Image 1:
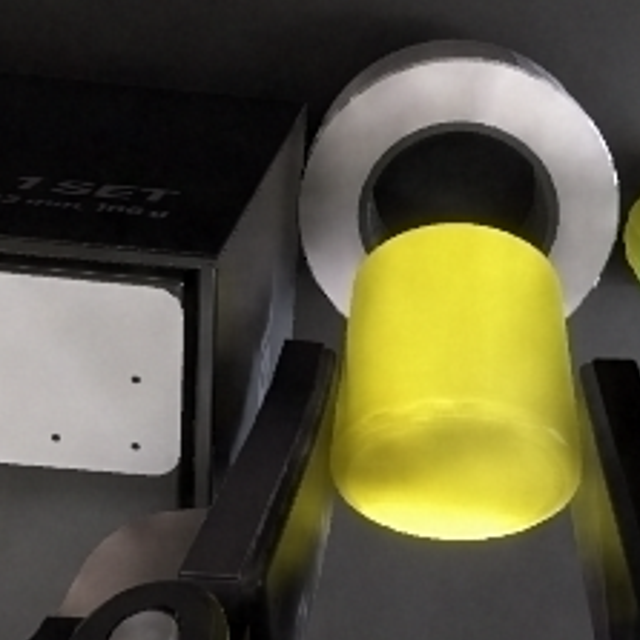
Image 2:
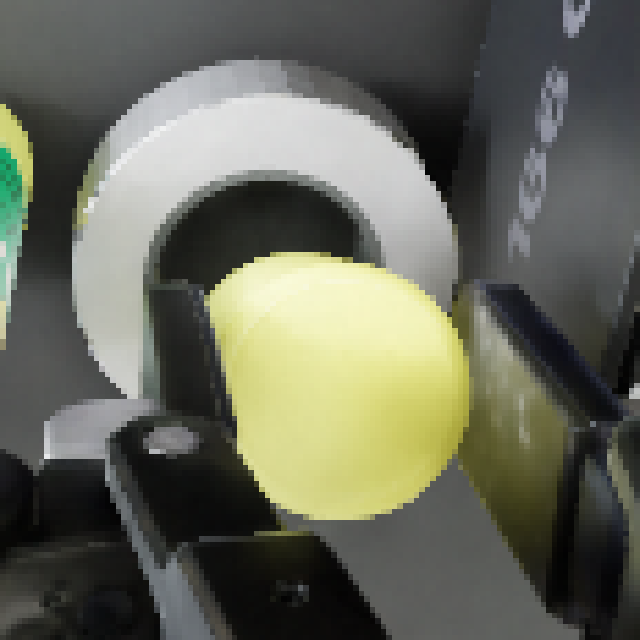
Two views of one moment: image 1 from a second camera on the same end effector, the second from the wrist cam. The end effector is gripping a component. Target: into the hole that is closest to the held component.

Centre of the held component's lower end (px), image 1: [456, 298]
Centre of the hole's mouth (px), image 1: [458, 218]
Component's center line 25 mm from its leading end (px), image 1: [455, 451]
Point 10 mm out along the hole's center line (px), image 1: [461, 239]
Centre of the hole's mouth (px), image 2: [263, 280]
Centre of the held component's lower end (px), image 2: [298, 364]
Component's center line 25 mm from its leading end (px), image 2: [334, 388]
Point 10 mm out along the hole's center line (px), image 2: [269, 307]
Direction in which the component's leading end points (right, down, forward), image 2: [0.03, -0.04, 1.00]
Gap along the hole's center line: 30.2 mm
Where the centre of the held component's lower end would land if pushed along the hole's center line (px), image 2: [275, 275]
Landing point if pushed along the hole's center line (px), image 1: [448, 222]
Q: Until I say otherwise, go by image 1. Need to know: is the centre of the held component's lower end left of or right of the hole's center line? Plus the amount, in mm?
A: Left, 2.0 mm
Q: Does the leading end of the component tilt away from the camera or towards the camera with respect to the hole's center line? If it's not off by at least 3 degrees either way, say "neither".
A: Towards
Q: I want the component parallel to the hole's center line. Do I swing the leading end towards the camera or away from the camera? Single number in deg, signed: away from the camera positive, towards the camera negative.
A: 21
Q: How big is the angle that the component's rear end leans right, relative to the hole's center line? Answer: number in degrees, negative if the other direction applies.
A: -5
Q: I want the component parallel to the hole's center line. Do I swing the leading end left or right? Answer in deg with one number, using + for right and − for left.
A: -5
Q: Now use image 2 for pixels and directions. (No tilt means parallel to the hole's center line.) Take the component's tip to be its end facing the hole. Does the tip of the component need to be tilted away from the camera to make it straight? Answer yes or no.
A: no
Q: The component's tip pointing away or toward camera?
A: away
